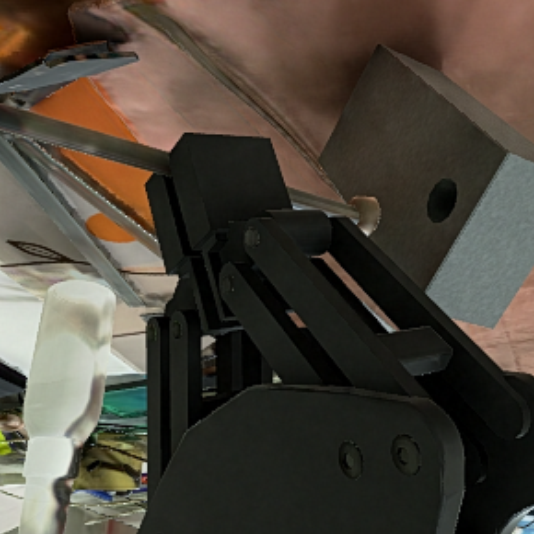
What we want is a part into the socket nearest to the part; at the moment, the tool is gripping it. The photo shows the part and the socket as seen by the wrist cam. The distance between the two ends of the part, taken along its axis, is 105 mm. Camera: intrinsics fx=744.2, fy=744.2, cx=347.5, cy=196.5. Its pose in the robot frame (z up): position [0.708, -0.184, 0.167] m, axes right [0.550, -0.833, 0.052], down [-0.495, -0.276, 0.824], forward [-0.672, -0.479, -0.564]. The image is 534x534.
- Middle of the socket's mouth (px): (441, 200)

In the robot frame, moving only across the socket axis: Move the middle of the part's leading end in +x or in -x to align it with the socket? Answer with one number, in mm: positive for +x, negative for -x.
5.6

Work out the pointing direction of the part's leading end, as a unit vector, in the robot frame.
[-0.01, -1.00, -0.04]
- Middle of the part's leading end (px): (370, 218)
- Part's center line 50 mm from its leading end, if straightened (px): (150, 148)
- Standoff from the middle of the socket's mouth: 16.4 mm

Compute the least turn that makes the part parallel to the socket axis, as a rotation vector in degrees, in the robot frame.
[-2, 0, 0]
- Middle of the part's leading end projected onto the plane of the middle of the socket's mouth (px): (429, 237)

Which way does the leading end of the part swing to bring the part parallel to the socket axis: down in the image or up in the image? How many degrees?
Down, 1 deg

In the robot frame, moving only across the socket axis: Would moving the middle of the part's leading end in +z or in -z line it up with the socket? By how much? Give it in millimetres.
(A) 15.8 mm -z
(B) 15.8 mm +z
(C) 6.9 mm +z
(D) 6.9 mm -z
D
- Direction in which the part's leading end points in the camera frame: [0.83, 0.25, 0.51]
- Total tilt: 2 deg
